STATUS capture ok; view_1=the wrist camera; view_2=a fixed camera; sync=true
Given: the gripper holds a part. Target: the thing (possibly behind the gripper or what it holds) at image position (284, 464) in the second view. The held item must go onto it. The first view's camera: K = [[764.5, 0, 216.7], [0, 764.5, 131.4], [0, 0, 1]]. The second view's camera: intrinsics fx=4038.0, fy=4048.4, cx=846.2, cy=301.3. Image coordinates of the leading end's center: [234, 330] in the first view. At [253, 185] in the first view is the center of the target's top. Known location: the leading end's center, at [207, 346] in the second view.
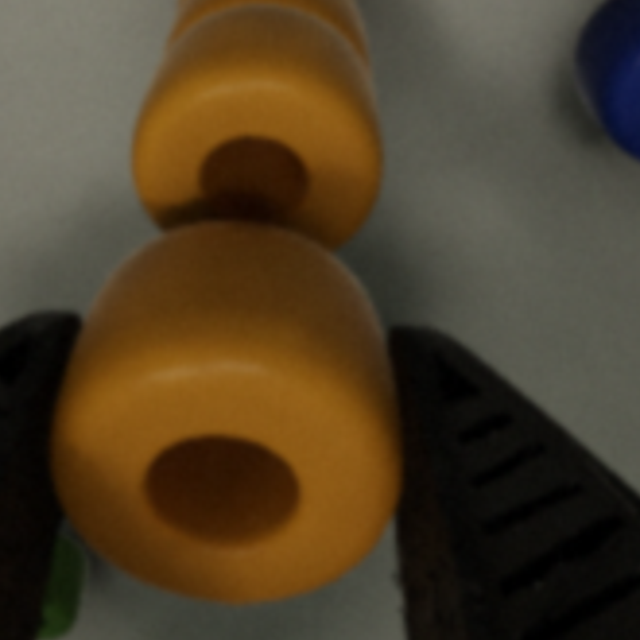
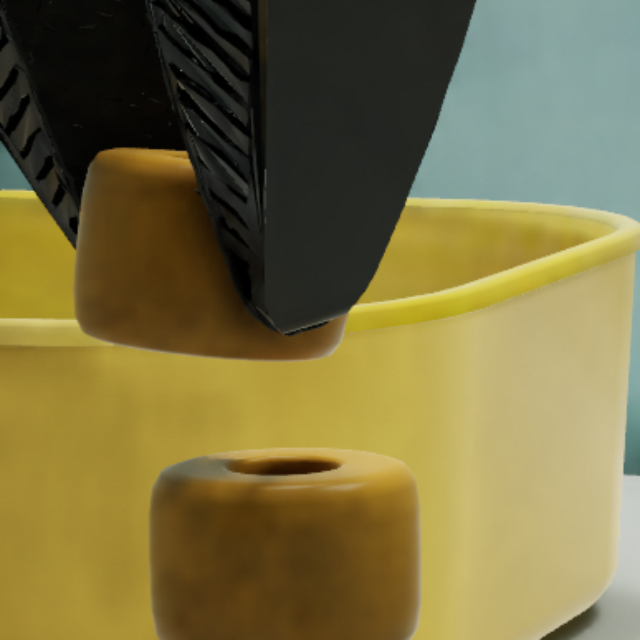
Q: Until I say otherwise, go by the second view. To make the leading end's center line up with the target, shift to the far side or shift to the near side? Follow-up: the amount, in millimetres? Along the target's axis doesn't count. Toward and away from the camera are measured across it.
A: far side, 3.1 mm
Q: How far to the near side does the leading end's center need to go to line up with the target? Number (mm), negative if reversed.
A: -3.1
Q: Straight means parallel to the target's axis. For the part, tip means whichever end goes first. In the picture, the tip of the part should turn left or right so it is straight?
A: right
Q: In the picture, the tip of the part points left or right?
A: left
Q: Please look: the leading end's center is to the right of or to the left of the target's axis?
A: left
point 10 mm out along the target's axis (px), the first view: [247, 246]
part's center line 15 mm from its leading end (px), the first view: [225, 453]
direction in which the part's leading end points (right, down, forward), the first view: [0.07, -0.41, 0.91]
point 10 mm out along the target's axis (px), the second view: [282, 369]
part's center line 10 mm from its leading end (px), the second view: [216, 249]
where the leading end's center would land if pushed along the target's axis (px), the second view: [210, 471]
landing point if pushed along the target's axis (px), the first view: [244, 244]
